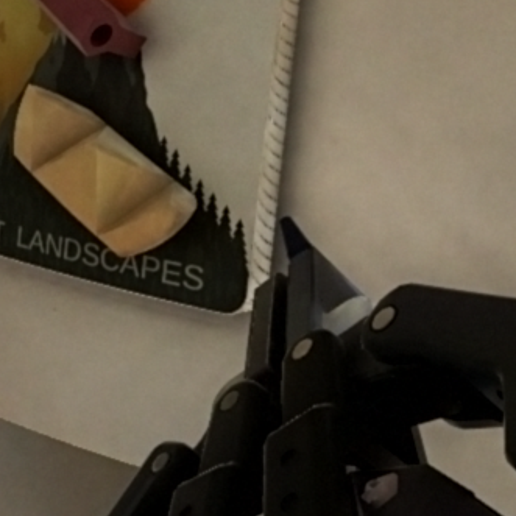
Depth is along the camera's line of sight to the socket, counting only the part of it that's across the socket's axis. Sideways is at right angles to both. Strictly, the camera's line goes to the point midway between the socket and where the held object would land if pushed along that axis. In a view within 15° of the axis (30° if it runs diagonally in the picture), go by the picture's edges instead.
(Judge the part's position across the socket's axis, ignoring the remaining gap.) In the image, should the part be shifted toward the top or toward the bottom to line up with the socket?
Toward the top
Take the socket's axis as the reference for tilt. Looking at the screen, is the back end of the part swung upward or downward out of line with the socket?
downward
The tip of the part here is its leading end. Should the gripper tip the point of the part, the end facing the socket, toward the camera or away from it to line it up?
Toward the camera
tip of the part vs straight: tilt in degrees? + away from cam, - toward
+12°
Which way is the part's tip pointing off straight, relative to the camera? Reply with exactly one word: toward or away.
away
